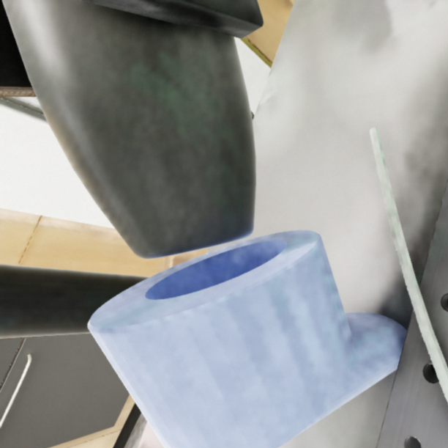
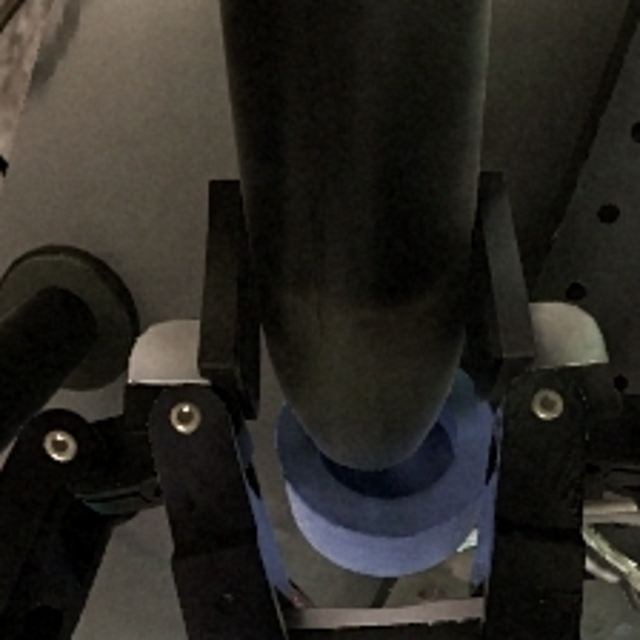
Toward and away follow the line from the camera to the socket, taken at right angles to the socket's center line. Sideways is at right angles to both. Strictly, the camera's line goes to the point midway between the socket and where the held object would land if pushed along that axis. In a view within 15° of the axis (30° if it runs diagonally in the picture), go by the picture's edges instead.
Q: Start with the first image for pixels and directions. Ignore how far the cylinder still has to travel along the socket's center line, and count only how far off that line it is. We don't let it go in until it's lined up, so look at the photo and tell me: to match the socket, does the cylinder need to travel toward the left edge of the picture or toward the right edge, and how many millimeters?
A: Toward the right edge, 3 mm
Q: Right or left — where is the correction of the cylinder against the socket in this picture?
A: Right
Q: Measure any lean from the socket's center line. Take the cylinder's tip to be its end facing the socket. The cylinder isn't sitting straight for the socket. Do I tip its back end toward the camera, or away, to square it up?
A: Toward
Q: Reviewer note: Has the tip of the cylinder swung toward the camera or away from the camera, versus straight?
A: The tip has swung 5.8° toward the camera.
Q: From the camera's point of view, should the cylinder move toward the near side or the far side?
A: Toward the near side.
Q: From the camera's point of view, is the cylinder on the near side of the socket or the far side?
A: The far side.
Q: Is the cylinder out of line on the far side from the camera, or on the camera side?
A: On the far side from the camera, 3 mm.
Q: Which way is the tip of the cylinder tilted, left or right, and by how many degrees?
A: Left, 7.1 degrees
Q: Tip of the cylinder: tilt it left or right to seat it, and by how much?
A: Right by 7.1°
